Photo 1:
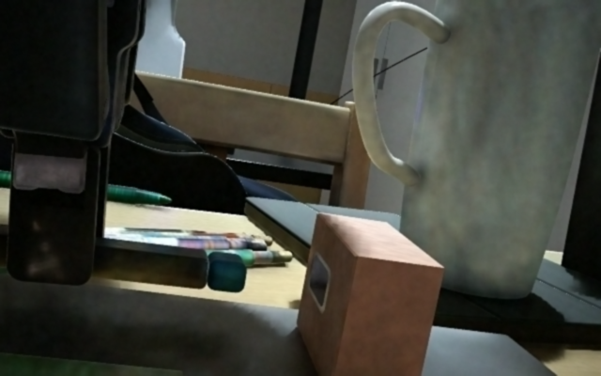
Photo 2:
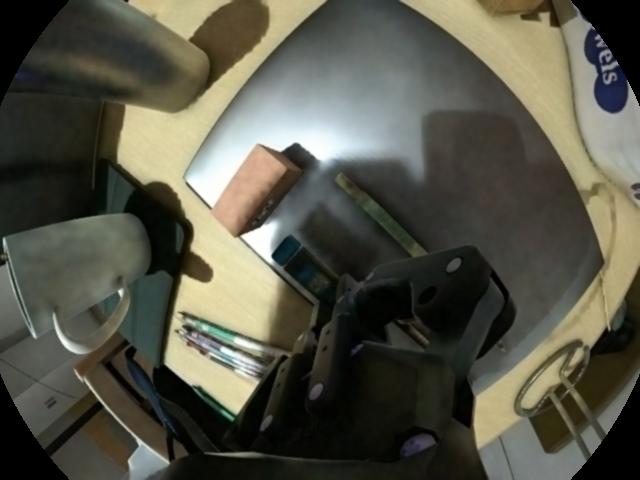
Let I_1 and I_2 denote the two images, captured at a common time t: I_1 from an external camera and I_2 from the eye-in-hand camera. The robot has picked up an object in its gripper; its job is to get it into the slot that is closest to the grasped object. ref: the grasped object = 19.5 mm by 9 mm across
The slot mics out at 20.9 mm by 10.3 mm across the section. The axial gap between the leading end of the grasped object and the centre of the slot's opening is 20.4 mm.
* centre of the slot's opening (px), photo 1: (318, 279)
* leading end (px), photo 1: (243, 273)
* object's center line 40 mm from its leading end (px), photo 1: (107, 257)
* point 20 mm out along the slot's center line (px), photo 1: (250, 270)
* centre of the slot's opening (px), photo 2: (263, 211)
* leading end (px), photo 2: (279, 244)
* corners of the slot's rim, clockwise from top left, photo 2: (270, 198), (276, 198), (257, 222), (250, 225)
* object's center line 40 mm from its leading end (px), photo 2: (326, 286)
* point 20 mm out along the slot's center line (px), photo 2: (287, 233)
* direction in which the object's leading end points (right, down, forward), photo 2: [-0.74, -0.67, -0.03]
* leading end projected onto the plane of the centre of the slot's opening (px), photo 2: (256, 223)
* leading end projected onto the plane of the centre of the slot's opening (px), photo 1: (309, 281)

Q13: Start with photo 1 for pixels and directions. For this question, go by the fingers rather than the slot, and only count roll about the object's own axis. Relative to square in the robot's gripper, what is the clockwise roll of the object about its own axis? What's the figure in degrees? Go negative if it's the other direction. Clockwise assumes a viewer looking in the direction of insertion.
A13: -9.6

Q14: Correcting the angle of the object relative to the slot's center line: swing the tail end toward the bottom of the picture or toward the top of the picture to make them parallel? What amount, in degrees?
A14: up, 0.7°

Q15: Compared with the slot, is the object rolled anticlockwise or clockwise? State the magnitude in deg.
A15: anticlockwise, 5.8°

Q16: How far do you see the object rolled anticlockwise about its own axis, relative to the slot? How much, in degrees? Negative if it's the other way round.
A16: 5.8

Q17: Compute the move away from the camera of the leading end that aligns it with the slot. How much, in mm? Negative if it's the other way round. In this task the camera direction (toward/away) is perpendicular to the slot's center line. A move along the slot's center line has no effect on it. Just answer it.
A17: -12.0
